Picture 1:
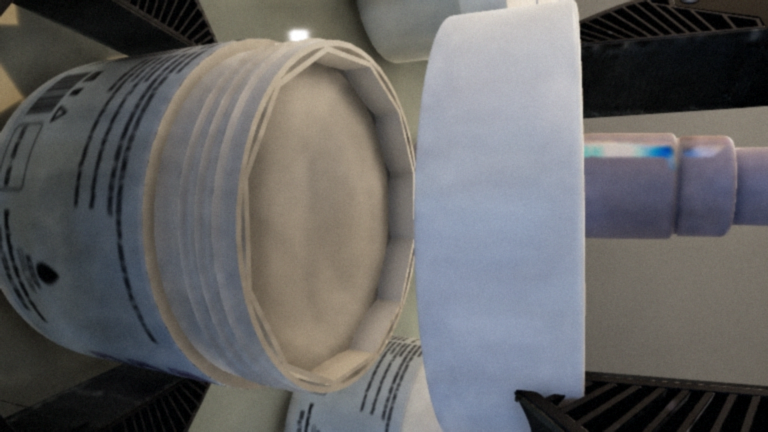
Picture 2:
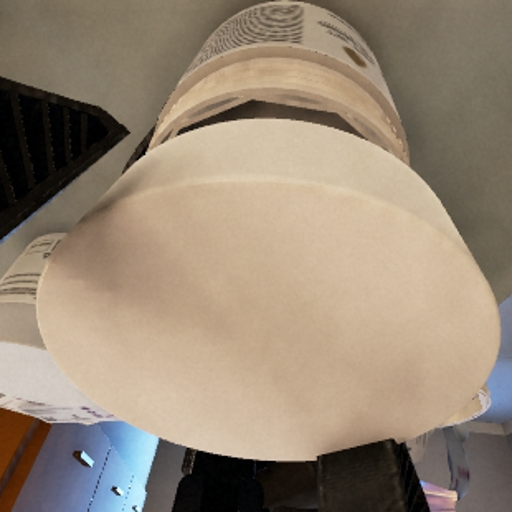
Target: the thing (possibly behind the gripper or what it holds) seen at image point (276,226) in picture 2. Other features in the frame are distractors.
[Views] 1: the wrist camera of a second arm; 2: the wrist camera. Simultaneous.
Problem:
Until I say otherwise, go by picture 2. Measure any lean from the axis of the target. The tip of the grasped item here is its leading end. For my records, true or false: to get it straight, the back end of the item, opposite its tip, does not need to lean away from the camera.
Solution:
False

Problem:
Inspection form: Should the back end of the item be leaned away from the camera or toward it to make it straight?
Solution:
The back end should be leaned 8° away from the camera.

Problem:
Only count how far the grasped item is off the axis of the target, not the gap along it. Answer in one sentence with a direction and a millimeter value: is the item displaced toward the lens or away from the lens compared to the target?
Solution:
It is displaced 1.2 mm toward the lens.

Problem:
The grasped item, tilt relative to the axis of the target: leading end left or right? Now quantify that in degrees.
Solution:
1° right
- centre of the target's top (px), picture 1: [353, 216]
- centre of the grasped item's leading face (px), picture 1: [466, 226]
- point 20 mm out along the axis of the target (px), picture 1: [420, 219]
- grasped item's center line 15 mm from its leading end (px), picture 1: [527, 226]
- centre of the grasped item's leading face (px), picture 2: [275, 297]
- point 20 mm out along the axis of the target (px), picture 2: [272, 268]
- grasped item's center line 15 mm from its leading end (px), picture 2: [271, 338]
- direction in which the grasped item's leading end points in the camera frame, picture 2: [0.04, -0.64, 0.77]
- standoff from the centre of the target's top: 32.3 mm
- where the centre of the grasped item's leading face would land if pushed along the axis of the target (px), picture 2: [281, 224]
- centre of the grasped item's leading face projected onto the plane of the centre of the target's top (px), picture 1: [355, 222]
